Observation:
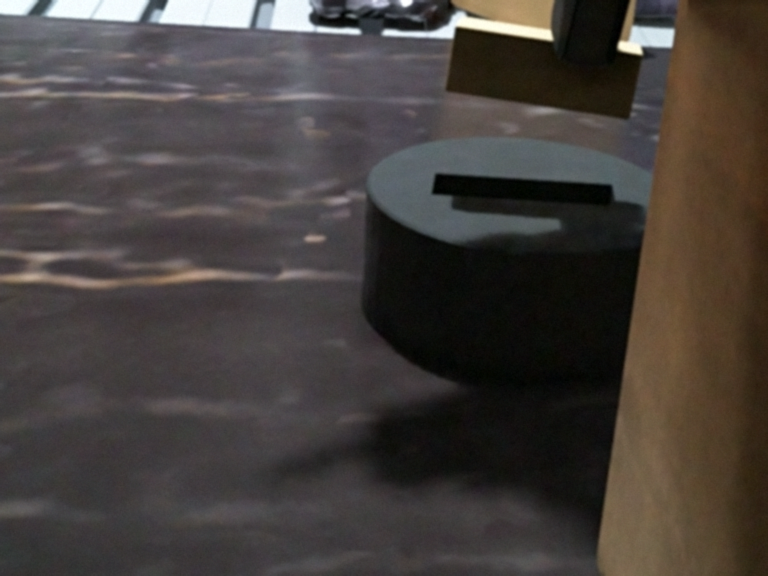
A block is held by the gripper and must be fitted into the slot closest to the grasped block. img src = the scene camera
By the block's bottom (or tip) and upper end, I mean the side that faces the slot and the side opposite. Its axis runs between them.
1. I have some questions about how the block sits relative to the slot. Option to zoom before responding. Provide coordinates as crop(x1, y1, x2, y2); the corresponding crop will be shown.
crop(330, 0, 650, 320)
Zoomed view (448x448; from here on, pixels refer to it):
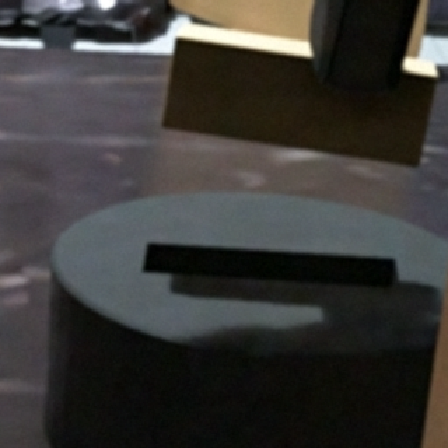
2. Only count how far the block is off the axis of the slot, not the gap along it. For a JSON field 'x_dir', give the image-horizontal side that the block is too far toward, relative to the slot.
right
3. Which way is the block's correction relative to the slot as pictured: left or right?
Left
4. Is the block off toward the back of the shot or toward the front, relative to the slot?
Toward the front
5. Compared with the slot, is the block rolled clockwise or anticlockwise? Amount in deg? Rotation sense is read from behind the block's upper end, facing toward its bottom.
clockwise, 3 degrees
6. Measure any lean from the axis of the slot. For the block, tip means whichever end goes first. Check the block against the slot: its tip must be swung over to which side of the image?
Right
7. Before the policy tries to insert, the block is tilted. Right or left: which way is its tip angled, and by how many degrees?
Left, 4 degrees
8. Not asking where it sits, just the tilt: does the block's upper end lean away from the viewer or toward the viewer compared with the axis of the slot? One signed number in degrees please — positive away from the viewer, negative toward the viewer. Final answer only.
6
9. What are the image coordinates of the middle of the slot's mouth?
(270, 265)
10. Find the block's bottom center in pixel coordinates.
(290, 140)
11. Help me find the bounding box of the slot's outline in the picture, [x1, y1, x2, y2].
[141, 241, 404, 289]
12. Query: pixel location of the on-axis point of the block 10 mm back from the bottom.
(301, 78)
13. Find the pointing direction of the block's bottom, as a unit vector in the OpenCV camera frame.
[-0.14, 0.93, 0.34]
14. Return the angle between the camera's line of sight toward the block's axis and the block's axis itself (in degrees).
78 degrees
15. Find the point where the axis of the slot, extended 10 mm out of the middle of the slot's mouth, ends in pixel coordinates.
(276, 208)
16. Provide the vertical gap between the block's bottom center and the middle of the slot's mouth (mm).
23.1 mm
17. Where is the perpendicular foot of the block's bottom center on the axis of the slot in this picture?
(284, 132)
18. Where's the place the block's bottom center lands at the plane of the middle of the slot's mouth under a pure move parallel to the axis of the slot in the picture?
(276, 273)
